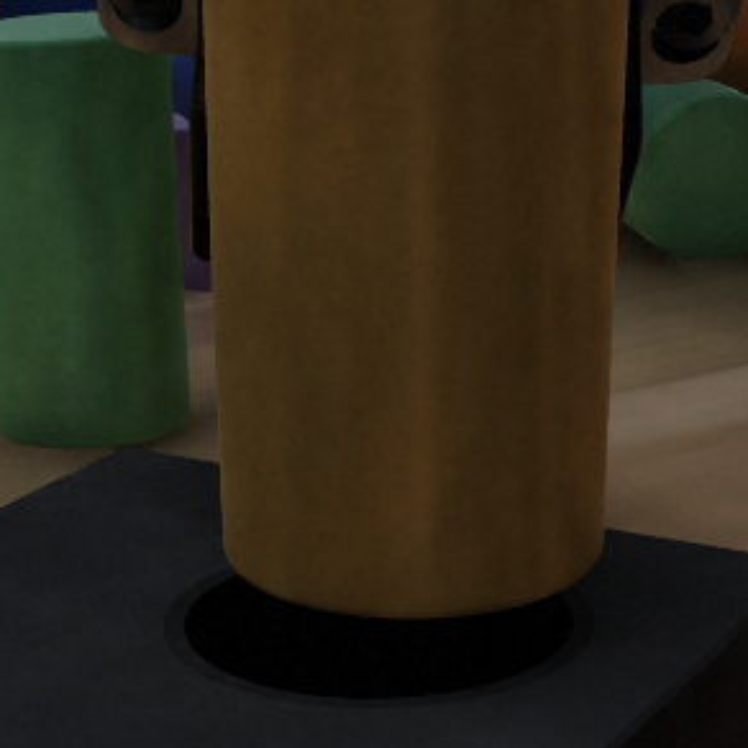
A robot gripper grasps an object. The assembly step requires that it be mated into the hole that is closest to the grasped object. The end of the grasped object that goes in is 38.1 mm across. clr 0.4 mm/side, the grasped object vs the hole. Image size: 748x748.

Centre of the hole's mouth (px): (377, 618)
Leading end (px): (411, 547)
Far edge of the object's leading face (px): (409, 483)
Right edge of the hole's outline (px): (573, 615)
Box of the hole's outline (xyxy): [184, 549, 572, 698]
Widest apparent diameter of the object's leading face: 379 px
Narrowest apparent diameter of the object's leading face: 139 px
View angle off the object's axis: 68.2°
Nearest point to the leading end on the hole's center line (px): (375, 556)
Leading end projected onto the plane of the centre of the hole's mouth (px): (412, 608)
